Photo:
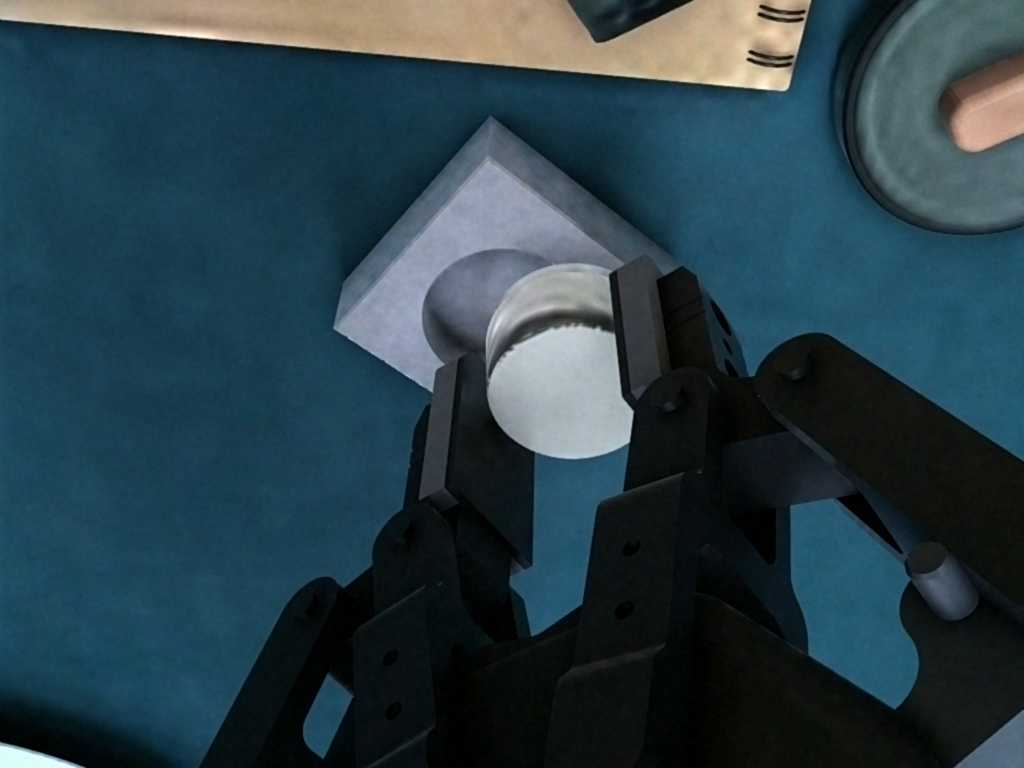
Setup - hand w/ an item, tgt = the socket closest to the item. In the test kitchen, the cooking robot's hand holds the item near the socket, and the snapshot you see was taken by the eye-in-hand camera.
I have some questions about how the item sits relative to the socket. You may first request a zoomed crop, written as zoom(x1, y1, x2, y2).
zoom(320, 0, 770, 450)
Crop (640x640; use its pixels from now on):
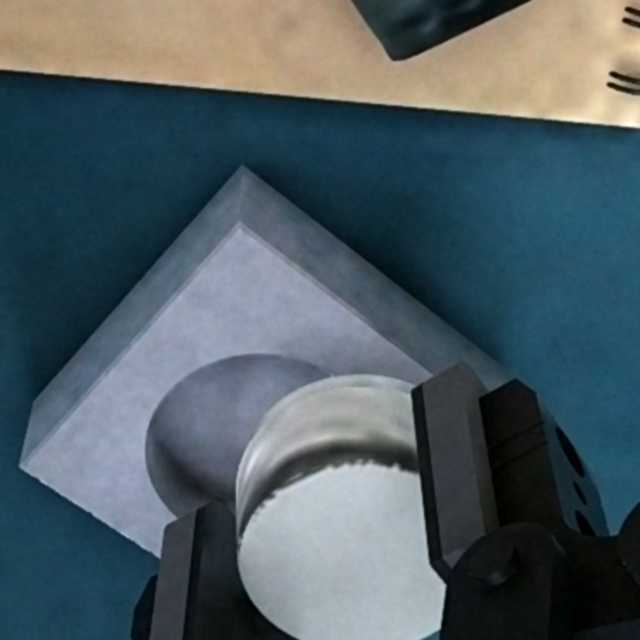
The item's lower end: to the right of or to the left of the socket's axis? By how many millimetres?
13.1 mm right
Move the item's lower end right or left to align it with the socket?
Left
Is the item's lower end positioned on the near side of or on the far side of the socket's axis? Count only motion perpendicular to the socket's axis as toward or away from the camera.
Near side
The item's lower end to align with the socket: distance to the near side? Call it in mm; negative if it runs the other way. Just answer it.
-10.9
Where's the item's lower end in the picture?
[358, 472]
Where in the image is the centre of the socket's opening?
[261, 455]
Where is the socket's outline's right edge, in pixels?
[378, 453]
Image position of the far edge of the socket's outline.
[264, 548]
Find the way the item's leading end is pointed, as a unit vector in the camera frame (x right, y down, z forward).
[0.02, -0.60, 0.80]
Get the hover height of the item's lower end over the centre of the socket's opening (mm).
21.0
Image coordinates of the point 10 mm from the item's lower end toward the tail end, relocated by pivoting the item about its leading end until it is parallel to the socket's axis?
[360, 517]
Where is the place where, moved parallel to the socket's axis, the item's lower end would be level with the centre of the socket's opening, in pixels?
[353, 387]
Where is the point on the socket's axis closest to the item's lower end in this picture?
[259, 542]
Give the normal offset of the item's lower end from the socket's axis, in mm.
17.0
